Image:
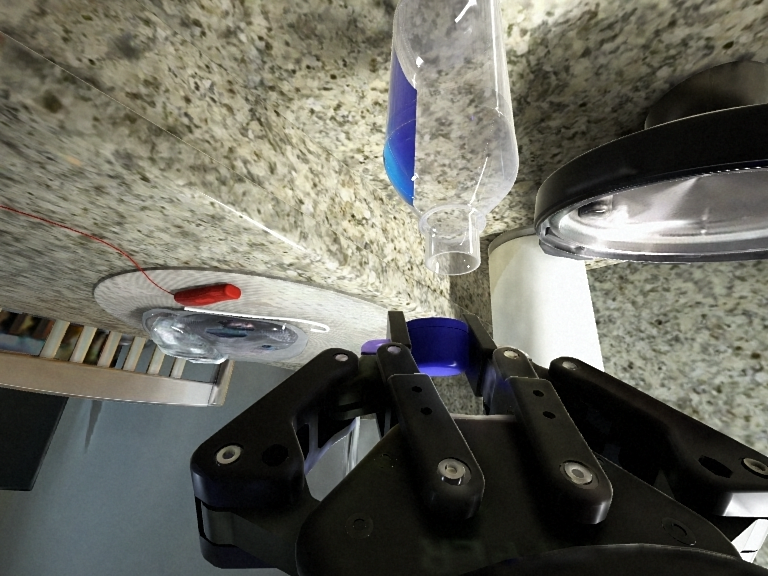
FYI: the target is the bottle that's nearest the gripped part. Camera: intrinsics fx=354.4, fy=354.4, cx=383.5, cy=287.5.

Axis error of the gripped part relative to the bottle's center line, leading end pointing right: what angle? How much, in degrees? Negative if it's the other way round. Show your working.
Leading end at [433, 327]
10 mm back along its center line: [434, 349]
If it were straight, that would be at [433, 349]
The difference has a component of 0.6 px right
At about 2.29 px/mm, that's 0.6 / 2.29 = 0.3 mm
Its back end leans asin(0.3 / 10) = 2° that way, so its leading end points left
Answer: -2
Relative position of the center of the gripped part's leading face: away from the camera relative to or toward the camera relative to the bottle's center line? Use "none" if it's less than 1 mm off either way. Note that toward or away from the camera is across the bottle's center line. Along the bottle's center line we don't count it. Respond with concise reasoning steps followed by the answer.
Leading end at [433, 327], bottle at [452, 263]
Gap along the axis ≈ 28.6 mm
Pushed straight on, it lands at [434, 270]
Its miss has a component of 6.4 px away from the camera
Scale that way ≈ 0.95 px/mm
Offset = 6.4 / 0.95 = 6.7 mm
Answer: away
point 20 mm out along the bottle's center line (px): [453, 304]
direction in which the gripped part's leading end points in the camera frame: [0.03, -0.92, 0.38]
